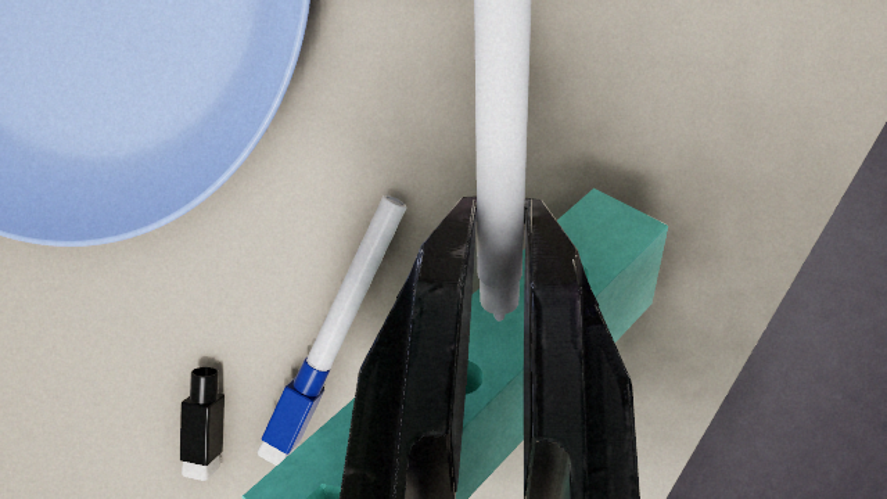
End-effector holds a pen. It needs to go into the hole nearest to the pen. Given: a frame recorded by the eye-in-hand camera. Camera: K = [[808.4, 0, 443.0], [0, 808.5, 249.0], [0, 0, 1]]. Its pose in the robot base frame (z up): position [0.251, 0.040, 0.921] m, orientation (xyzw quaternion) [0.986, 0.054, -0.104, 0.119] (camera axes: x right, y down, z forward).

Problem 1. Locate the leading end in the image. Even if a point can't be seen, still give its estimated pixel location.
(499, 319)

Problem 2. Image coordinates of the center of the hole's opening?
(461, 377)

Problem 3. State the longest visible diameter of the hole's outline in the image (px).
42 px

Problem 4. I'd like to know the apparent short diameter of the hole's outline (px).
35 px

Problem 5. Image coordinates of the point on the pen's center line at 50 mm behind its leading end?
(501, 118)

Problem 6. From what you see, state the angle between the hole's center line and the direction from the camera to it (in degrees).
35.5°

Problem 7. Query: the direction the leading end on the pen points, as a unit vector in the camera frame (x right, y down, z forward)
[0.04, 0.74, 0.67]

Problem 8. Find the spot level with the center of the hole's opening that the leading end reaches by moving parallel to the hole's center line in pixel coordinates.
(499, 376)

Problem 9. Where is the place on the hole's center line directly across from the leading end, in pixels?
(459, 319)

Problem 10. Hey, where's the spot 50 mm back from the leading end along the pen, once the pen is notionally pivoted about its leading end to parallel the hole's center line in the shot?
(500, 127)

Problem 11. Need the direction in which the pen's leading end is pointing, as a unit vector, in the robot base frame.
[0.01, -0.87, -0.48]

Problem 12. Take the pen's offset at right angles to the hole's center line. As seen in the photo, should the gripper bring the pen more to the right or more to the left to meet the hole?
It should bring it more to the left.

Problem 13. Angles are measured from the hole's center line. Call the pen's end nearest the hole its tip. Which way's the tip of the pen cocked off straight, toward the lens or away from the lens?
Toward

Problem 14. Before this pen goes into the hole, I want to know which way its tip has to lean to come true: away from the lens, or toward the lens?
Away from the lens

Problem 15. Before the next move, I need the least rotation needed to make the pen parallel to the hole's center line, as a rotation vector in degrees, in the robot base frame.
[3, 0, 0]
